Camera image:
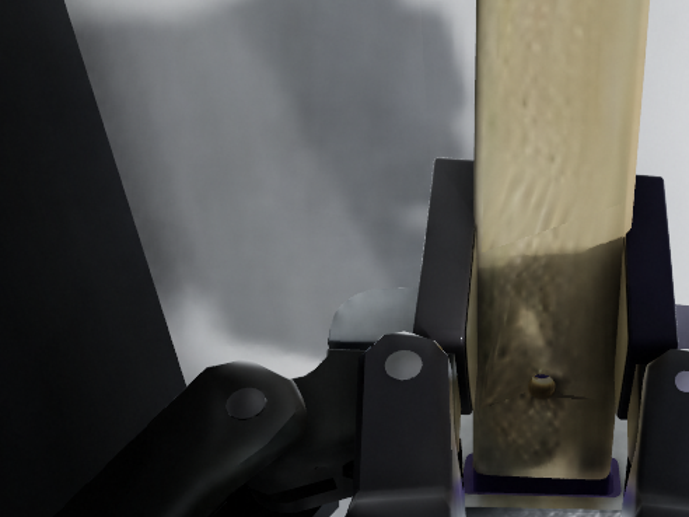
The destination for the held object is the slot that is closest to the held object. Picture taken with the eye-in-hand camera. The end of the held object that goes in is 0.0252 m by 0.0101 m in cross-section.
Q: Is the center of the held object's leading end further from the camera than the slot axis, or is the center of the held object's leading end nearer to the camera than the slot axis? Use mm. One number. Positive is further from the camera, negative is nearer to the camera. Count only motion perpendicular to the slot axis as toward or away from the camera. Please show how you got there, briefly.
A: Leading end at [542, 468], slot at [542, 474]
Gap along the axis ≈ 1.2 mm
Pushed straight in, it lands at [542, 473]
Its miss has a component of 1.4 px further from the camera
Scale that way ≈ 3.21 px/mm
Offset = 1.4 / 3.21 = 0.4 mm
Answer: 0.4
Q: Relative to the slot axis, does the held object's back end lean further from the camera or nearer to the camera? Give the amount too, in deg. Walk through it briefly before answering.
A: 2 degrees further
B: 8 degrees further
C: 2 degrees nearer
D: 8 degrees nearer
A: Leading end at [542, 468]
50 mm back along its center line: [556, 194]
If it were straight, that would be at [554, 205]
The difference has a component of 14.4 px further from the camera
At about 2.06 px/mm, that's 14.4 / 2.06 = 7.0 mm
Its back end leans asin(7.0 / 50) = 8° that way, so its leading end points nearer to the camera
Answer: B
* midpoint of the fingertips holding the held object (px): [551, 212]
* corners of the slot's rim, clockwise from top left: [473, 454], [610, 458], [614, 495], [468, 492]
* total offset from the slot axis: 0.5 mm
